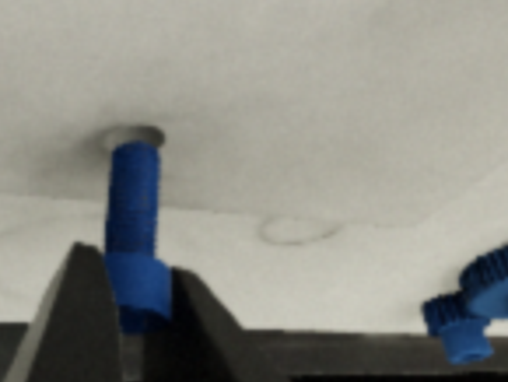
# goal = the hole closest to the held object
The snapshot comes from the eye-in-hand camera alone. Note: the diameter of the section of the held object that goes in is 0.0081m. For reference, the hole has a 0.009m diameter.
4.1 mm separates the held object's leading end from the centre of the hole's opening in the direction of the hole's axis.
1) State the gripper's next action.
Tilt the held object's back end 7° right, pivoting on its leading end. Move the held object 1 mm right and 2 mm farther from the camera. Then push it straight in.
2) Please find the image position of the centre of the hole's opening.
(139, 140)
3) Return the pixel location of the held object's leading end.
(136, 155)
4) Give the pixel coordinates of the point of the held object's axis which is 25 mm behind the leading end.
(125, 300)
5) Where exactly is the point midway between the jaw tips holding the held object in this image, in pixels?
(131, 270)
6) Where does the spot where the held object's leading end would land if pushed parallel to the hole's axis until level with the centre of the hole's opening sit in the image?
(134, 135)
